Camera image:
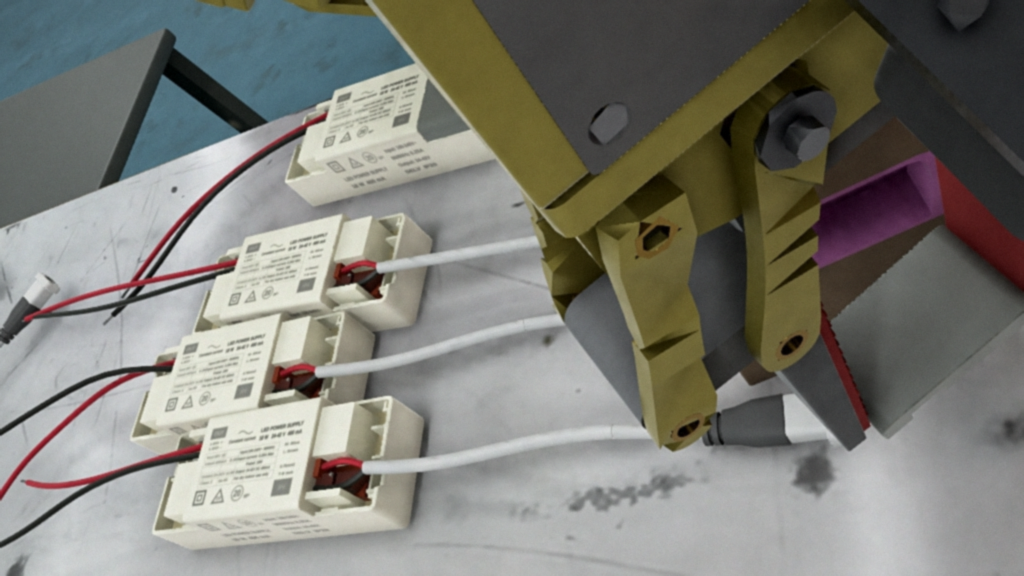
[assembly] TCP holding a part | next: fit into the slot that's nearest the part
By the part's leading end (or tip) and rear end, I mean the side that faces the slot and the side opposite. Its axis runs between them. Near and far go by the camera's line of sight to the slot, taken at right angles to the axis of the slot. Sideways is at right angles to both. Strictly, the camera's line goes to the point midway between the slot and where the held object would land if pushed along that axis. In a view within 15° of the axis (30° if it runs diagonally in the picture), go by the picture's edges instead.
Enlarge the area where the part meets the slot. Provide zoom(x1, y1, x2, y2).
zoom(594, 0, 1024, 430)
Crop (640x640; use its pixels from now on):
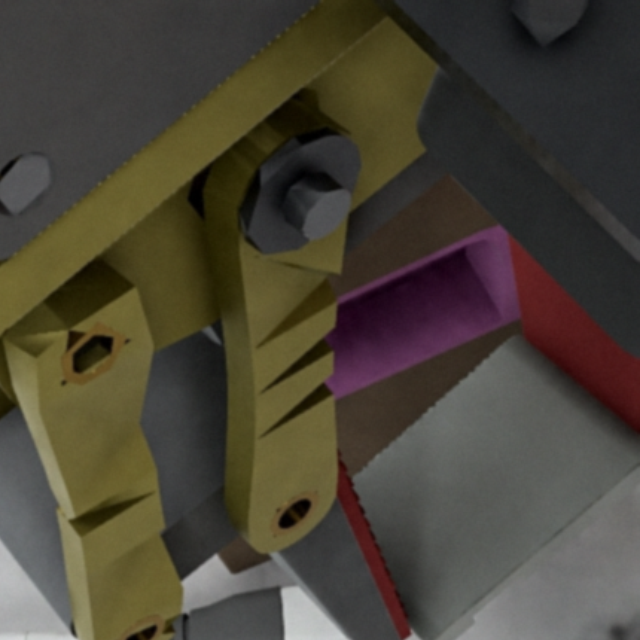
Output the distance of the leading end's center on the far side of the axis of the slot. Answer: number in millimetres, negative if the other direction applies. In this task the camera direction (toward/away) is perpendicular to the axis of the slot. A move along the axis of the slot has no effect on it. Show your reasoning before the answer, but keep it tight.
Leading end at (421, 441), slot at (367, 336)
Gap along the axis ≈ 22.0 mm
Pushed straight in, it lands at (367, 334)
Its miss has a component of 2.0 px towards the camera
Scale that way ≈ 3.74 px/mm
Offset = 2.0 / 3.74 = 0.5 mm
Final answer: -0.5
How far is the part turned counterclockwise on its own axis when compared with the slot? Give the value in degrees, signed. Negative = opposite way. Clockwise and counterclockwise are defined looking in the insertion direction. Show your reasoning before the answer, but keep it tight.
Across its leading end, its midline runs from (319, 532) to (527, 347)
Matched to the slot, that would run from (316, 528) to (528, 352)
So it's rolled about 6° counterclockwise
Final answer: 6
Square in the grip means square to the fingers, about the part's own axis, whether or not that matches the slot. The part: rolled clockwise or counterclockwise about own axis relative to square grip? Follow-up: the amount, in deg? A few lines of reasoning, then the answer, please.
Across its leading end, its midline runs from (319, 532) to (527, 347)
Square in the fingers, that would run from (315, 526) to (529, 356)
So it's rolled about 9° counterclockwise
Final answer: counterclockwise, 9°
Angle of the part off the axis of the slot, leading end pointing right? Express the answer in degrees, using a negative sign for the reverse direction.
-19
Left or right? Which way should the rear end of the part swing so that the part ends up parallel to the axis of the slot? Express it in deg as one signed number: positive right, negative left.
-19
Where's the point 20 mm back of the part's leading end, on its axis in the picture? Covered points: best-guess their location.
(522, 537)
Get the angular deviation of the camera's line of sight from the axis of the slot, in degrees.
54°
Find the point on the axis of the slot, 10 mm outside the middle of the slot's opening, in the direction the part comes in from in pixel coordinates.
(391, 383)
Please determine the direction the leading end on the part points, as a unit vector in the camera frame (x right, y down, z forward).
[-0.50, -0.67, 0.55]
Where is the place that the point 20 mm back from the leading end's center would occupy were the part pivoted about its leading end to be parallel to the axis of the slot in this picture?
(476, 552)
